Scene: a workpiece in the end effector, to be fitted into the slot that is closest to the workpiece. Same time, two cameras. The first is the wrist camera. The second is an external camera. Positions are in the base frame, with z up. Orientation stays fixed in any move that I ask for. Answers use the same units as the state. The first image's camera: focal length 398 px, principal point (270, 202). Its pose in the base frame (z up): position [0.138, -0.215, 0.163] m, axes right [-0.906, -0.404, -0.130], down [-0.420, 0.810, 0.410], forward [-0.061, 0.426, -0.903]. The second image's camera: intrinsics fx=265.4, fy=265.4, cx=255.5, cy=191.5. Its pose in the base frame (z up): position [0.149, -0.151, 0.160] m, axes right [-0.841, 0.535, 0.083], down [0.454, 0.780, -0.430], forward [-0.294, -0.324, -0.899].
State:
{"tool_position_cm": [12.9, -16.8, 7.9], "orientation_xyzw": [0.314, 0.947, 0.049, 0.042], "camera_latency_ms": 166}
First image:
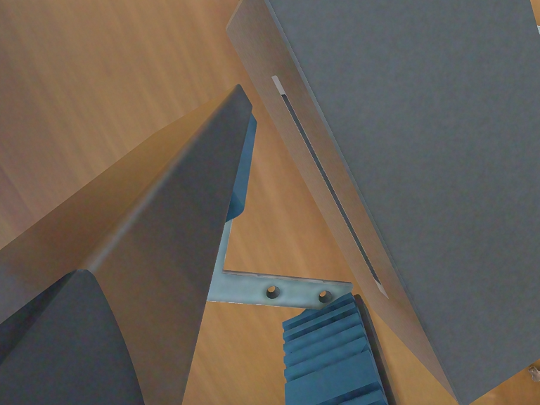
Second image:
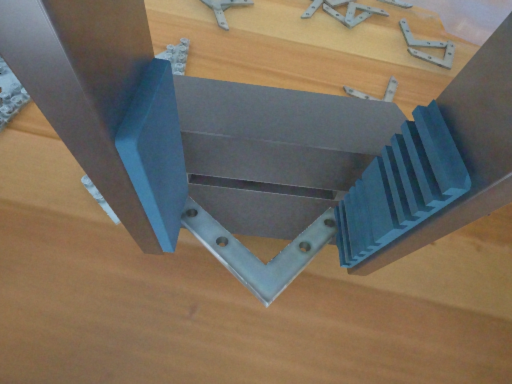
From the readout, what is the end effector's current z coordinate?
7.9
